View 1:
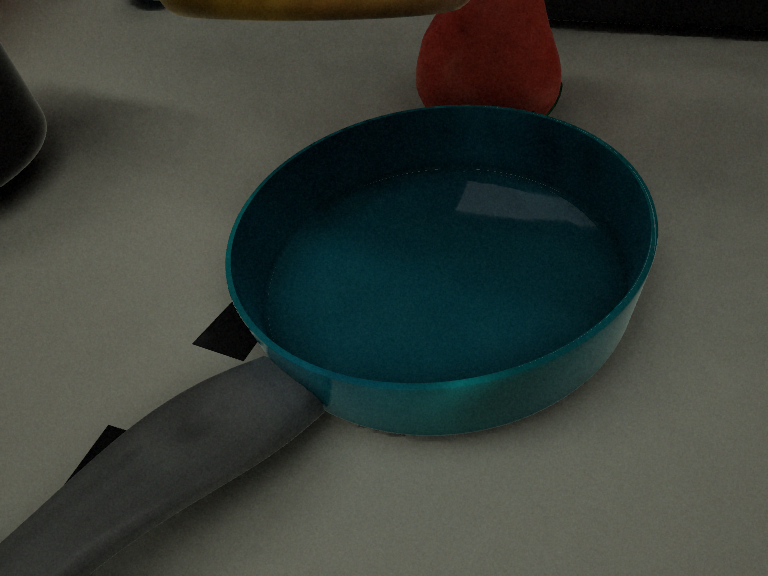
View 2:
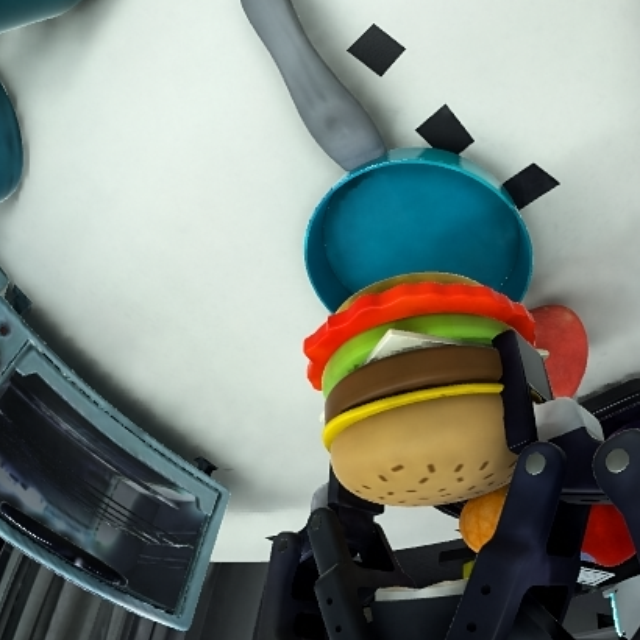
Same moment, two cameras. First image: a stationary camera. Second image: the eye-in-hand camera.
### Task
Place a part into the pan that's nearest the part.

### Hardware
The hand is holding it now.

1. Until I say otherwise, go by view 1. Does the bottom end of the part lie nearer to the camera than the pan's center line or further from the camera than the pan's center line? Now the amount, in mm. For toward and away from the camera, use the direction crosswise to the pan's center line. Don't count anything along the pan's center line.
Nearer, 0.1 mm
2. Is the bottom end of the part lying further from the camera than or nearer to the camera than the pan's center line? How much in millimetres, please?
Nearer, 0.1 mm
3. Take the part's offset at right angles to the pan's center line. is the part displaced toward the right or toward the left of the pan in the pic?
toward the left
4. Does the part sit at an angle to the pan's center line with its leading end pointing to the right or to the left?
Left
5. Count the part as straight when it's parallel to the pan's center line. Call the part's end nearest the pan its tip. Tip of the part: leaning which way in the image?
Left
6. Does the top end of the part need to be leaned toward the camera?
Yes
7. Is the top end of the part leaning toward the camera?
No
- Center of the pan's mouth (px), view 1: [428, 212]
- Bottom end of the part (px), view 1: [321, 12]
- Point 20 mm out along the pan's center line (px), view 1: [420, 149]
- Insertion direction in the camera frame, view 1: [0.16, 0.69, 0.71]
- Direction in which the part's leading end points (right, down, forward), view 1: [0.01, 0.87, 0.50]
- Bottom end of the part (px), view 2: [415, 322]
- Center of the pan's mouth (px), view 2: [416, 269]
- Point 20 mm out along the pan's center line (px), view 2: [412, 295]
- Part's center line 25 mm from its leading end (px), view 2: [426, 383]
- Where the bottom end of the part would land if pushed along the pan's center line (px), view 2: [425, 242]
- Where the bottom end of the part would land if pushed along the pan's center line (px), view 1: [369, 223]
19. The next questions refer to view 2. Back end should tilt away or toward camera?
toward
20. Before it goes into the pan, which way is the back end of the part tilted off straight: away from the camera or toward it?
The back end is tilted 12.2° away from the camera.
